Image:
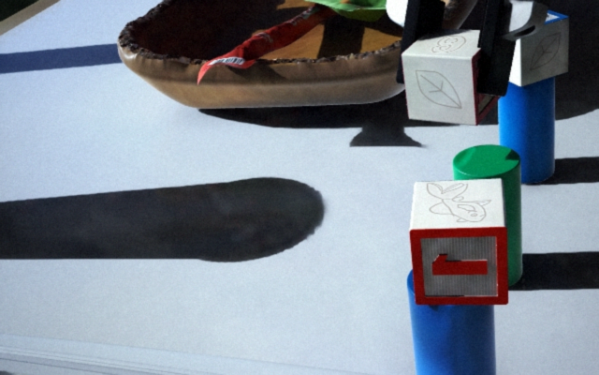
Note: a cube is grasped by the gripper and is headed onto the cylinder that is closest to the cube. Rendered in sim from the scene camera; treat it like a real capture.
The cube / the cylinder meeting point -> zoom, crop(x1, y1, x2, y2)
crop(360, 30, 550, 220)
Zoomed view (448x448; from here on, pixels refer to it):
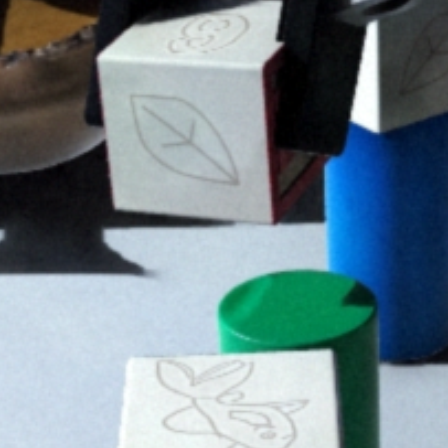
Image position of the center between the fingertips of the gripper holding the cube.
x=213, y=142
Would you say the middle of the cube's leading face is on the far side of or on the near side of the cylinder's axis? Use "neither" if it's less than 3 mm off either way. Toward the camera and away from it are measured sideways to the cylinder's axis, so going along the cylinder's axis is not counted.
far side
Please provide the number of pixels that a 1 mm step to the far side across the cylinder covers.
2.6
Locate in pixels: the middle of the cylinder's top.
x=297, y=304
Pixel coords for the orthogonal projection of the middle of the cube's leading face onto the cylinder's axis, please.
x=293, y=195
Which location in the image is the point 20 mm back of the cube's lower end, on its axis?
x=216, y=81
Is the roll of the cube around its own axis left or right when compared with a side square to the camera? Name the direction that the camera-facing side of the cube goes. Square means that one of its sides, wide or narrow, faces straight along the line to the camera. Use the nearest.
left
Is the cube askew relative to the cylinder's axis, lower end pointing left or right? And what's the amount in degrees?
1° right
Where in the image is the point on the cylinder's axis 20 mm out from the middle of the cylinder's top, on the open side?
x=294, y=205
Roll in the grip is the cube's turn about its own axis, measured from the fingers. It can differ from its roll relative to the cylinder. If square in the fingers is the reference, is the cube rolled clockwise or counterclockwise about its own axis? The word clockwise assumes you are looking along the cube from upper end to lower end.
counterclockwise
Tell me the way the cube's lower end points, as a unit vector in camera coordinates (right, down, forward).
[0.17, 0.85, 0.49]
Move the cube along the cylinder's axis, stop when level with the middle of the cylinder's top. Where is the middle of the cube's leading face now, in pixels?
x=230, y=291
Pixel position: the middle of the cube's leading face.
x=224, y=183
